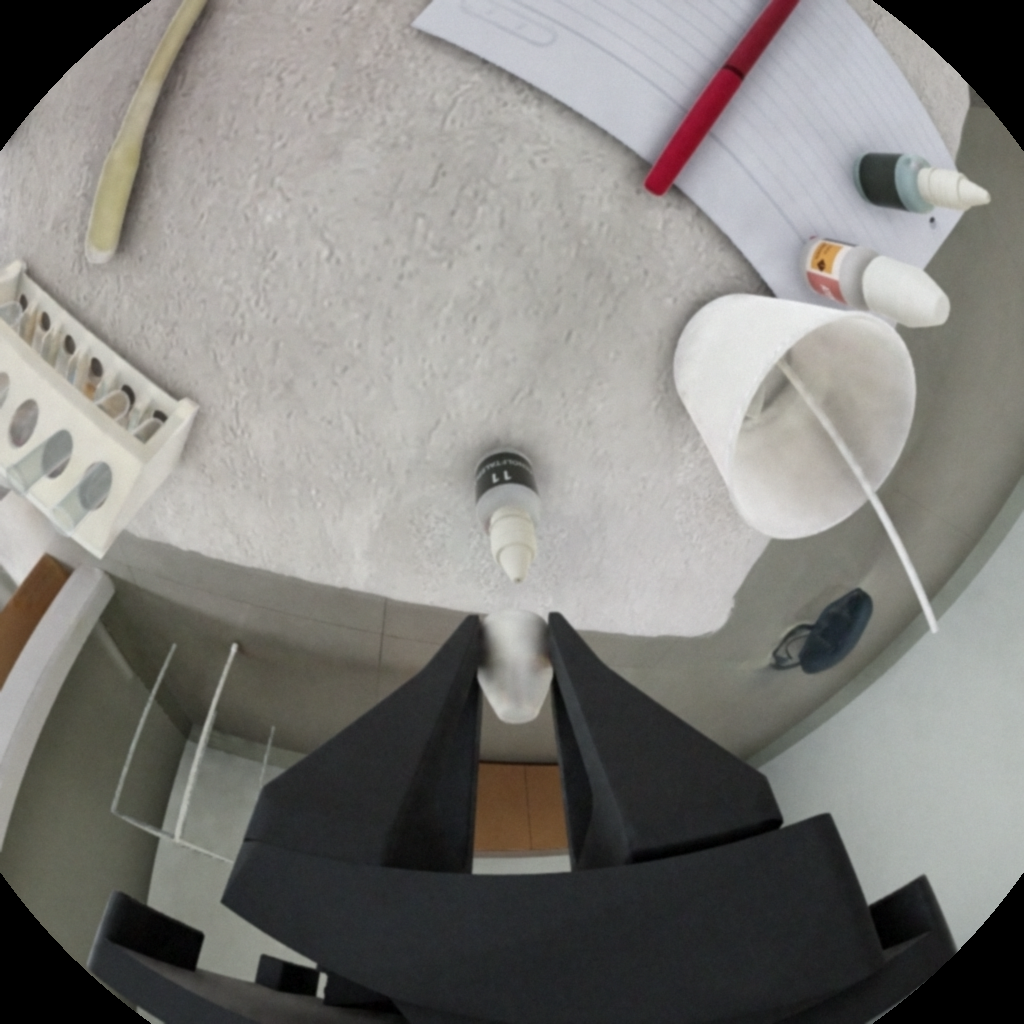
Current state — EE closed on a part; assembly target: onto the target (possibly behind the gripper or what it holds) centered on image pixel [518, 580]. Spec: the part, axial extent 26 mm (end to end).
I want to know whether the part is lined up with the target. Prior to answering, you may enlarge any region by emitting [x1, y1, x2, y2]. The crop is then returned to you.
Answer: [430, 540, 660, 770]
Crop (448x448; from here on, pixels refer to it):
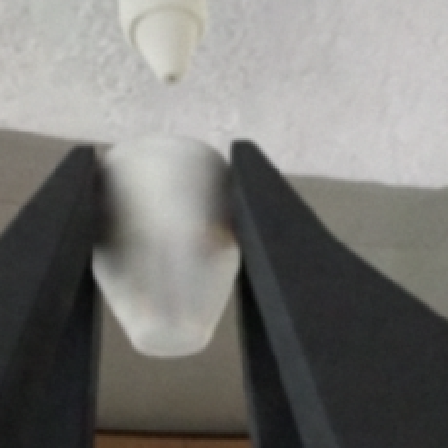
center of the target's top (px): (172, 78)
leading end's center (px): (160, 179)
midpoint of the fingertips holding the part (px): (164, 176)
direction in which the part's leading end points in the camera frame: [-0.05, -0.57, 0.82]
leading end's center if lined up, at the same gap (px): (178, 146)
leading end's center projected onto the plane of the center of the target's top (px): (155, 111)
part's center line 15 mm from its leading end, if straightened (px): (167, 272)
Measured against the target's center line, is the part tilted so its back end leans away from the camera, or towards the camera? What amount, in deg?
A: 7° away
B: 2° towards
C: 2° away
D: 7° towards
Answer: B
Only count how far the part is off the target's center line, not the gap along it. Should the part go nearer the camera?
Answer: Yes
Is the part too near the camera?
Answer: No
